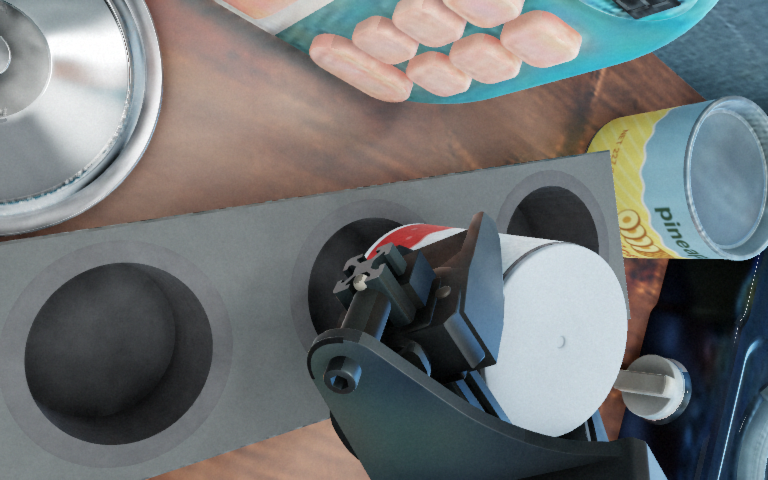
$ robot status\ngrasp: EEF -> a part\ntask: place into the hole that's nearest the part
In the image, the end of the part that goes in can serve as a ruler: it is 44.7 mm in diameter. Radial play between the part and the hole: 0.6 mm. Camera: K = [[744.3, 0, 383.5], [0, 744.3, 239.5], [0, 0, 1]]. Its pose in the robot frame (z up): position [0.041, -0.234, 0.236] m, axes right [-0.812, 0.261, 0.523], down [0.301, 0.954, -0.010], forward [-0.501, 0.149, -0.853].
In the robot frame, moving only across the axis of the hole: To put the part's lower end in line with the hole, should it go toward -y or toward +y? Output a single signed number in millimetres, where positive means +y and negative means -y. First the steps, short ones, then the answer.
Move toward the bottom of the picture ≈ -0.5 mm, along [0.42, 0.91, 0.00]
Move away from the viewer ≈ -4.5 mm, along [-0.91, 0.42, 0.00]
y: -0.5 × 0.91 + -4.5 × 0.42 = -2.3 mm
So: -2.3

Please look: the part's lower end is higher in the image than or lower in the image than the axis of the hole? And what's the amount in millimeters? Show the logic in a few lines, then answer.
Leading end at (412, 298), hole at (376, 292)
Gap along the axis ≈ 13.5 mm
Pushed straight in, it lands at (388, 295)
Its miss has a component of 1.8 px toward the bottom of the picture
Scale that way ≈ 3.27 px/mm
Offset = 1.8 / 3.27 = 0.6 mm
So: lower, 0.6 mm

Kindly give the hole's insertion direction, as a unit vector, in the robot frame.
[0.00, 0.00, -1.00]

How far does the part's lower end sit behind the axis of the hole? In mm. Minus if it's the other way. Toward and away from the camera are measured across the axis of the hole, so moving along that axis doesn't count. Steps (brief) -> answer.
Leading end at (412, 298), hole at (376, 292)
Gap along the axis ≈ 13.5 mm
Pushed straight in, it lands at (388, 295)
Its miss has a component of 12.5 px away from the viewer
Scale that way ≈ 2.78 px/mm
Offset = 12.5 / 2.78 = 4.5 mm
So: 4.5

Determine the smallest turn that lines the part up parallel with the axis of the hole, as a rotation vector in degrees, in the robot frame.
[6, -2, 0]

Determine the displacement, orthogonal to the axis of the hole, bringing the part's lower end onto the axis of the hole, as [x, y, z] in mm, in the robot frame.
[3.9, -2.4, 0.0]

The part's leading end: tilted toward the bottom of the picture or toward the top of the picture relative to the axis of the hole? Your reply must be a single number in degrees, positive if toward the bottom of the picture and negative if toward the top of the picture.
-6

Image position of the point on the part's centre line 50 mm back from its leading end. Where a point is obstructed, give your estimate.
(530, 333)

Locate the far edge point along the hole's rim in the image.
(436, 298)

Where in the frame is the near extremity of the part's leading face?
(347, 291)

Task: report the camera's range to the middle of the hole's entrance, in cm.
22.8 cm

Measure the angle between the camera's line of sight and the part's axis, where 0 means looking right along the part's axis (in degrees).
36 degrees

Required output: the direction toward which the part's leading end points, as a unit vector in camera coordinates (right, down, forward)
[-0.53, -0.10, 0.85]

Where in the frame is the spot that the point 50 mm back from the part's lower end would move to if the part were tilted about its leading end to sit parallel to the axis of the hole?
(530, 310)
